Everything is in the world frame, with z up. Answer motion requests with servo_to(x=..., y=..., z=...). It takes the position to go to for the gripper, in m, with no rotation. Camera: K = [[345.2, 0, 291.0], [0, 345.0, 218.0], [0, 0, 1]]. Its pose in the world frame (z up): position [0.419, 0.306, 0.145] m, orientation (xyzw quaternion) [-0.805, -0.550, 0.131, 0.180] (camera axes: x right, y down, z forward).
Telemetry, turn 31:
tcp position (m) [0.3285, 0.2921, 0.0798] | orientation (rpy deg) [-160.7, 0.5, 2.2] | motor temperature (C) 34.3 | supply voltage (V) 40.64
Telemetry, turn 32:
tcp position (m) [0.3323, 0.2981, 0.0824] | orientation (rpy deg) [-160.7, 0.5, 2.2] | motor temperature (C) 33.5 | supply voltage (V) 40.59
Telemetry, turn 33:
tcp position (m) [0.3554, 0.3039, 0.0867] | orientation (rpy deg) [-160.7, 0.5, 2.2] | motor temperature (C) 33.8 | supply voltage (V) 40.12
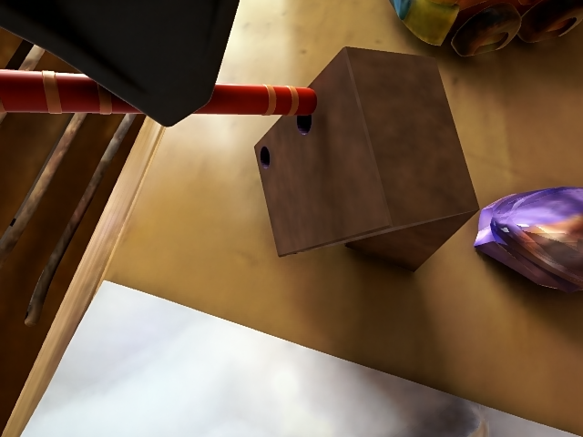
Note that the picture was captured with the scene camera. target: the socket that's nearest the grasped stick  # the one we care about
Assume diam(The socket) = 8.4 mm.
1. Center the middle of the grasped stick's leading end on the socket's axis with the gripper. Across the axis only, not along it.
servo_to(x=0.3536, y=0.3006, z=0.0787)
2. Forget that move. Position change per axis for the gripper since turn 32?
[0.0231, 0.0058, 0.0043]
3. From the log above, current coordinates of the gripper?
[0.3554, 0.3039, 0.0867]
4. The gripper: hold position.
servo_to(x=0.3554, y=0.3039, z=0.0867)
